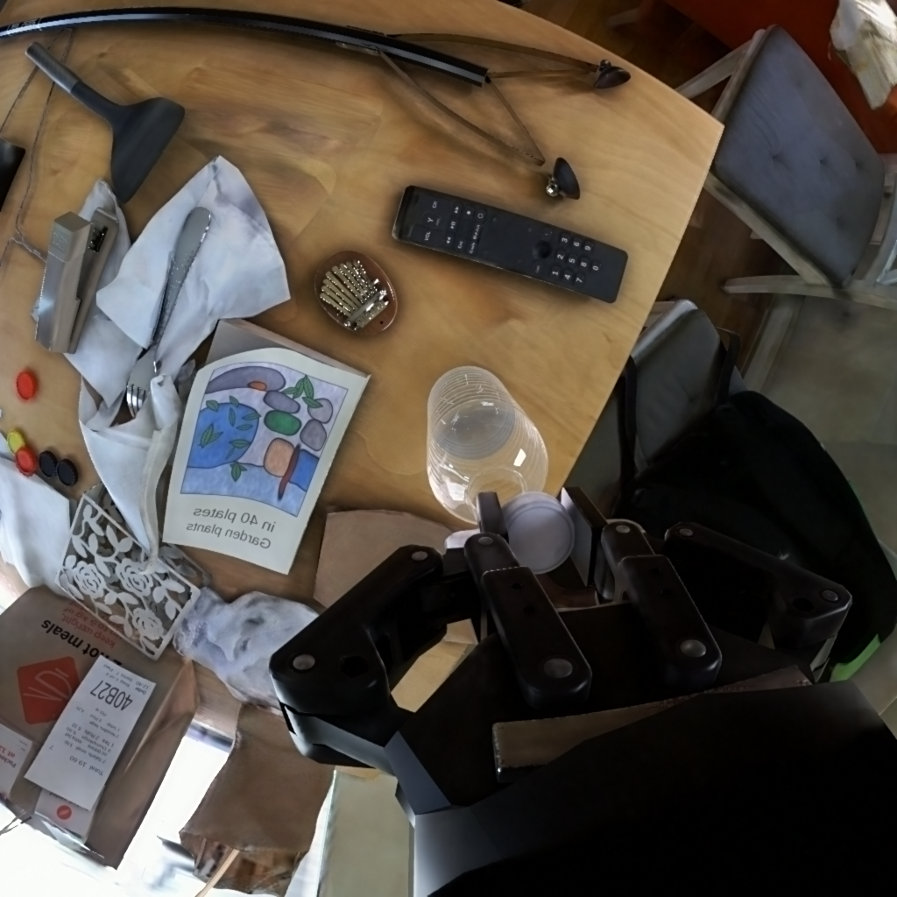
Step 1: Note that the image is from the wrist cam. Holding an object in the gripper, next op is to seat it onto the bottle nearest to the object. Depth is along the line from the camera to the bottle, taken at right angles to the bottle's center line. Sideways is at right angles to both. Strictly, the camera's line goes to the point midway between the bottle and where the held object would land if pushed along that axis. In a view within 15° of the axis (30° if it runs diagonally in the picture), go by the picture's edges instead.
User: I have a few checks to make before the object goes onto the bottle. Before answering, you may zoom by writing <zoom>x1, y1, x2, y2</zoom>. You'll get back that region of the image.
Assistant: <zoom>430, 440, 610, 620</zoom>
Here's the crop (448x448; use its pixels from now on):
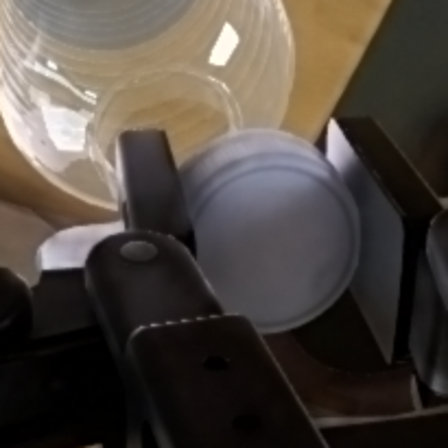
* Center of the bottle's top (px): [167, 139]
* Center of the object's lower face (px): [253, 221]
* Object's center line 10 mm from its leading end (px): [266, 244]
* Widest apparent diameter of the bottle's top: 157 px
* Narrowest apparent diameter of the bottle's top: 141 px
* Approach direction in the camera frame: [-0.03, -0.32, 0.95]
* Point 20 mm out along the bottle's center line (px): [183, 190]
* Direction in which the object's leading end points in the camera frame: [-0.01, -0.15, 0.99]
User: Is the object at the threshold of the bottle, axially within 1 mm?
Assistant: No
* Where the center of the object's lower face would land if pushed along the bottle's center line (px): [212, 124]
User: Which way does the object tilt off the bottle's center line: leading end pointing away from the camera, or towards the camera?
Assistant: Away
